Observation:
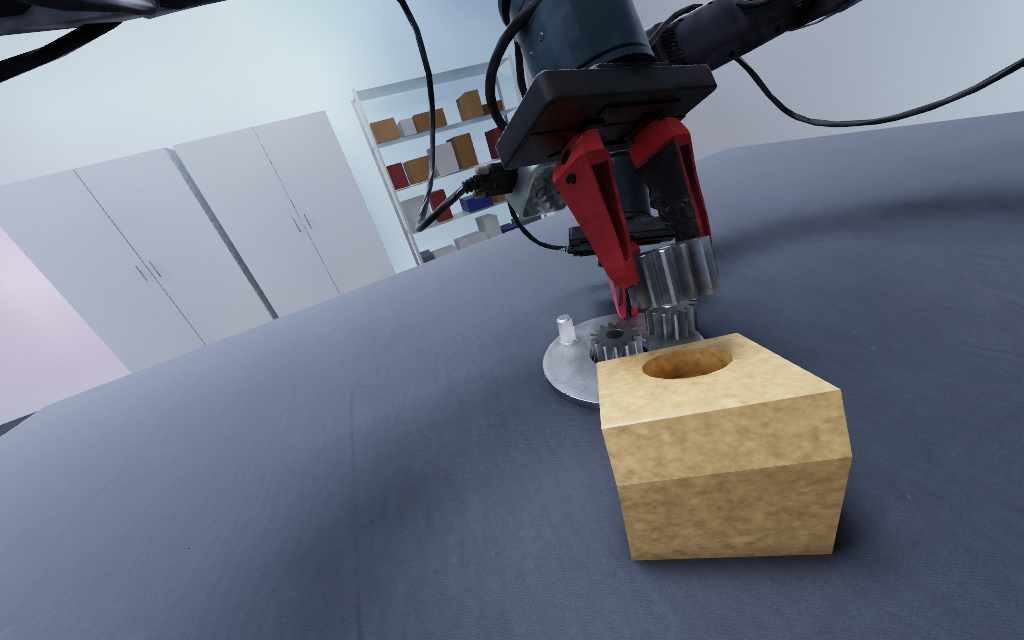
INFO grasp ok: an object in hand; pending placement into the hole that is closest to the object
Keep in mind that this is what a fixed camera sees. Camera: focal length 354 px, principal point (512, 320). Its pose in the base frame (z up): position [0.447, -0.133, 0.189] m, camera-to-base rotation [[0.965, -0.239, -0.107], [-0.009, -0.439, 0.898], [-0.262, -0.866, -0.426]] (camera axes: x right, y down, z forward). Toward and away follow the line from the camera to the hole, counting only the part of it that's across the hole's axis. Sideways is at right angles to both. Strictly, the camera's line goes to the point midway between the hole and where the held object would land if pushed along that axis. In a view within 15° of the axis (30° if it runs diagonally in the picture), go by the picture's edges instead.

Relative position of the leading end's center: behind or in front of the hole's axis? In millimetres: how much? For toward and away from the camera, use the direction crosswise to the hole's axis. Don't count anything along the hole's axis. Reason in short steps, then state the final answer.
Leading end at (674, 296), hole at (684, 362)
Gap along the axis ≈ 35.8 mm
Pushed straight in, it lands at (689, 362)
Its miss has a component of 0.8 px toward the viewer
Scale that way ≈ 0.66 px/mm
Offset = 0.8 / 0.66 = 1.2 mm
Final answer: 1.2 mm in front
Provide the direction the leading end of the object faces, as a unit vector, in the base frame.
[0.04, -0.31, -0.95]
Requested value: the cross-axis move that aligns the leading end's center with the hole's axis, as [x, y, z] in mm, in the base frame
[-1.8, 1.8, -0.6]
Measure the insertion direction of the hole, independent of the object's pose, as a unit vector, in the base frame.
[0.03, -0.31, -0.95]
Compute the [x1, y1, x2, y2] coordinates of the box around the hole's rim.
[642, 348, 732, 378]
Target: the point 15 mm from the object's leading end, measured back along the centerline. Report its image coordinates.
(667, 268)
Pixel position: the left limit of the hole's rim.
(641, 368)
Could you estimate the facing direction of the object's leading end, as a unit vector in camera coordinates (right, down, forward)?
[0.29, 0.95, 0.12]
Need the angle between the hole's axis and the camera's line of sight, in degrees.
70
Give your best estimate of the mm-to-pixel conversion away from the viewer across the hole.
0.6
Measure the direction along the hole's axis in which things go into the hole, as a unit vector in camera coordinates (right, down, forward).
[0.28, 0.95, 0.13]
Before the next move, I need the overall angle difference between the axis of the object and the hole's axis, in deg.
1
